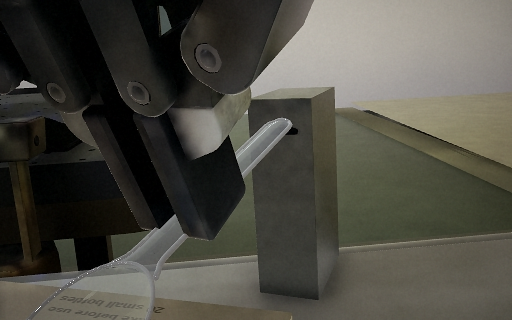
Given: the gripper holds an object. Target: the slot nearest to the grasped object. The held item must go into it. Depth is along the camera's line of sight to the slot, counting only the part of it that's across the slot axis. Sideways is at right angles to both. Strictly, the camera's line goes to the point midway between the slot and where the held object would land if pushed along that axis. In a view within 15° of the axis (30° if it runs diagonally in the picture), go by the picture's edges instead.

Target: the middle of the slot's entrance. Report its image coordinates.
[283, 130]
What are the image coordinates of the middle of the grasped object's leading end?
[283, 119]
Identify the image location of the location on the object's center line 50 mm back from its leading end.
[207, 197]
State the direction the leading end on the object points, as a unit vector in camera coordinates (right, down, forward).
[0.47, -0.49, 0.73]
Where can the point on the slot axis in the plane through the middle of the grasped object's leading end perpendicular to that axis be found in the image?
[276, 135]
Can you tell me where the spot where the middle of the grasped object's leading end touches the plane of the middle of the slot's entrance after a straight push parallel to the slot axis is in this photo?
[289, 116]
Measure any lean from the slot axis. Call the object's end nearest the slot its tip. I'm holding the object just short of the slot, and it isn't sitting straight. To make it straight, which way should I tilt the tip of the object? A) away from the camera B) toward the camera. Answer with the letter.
A
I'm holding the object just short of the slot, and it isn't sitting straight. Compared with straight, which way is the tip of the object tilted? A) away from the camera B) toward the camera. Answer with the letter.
B
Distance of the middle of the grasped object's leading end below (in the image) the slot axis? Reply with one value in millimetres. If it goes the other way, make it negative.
-3.6
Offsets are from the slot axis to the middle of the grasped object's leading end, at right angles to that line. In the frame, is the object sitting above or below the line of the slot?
Above
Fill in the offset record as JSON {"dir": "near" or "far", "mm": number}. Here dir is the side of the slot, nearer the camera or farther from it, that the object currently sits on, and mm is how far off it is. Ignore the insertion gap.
{"dir": "near", "mm": 5.0}
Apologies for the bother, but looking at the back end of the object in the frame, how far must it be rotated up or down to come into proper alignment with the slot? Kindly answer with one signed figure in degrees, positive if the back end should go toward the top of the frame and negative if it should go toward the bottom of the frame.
+9.9°
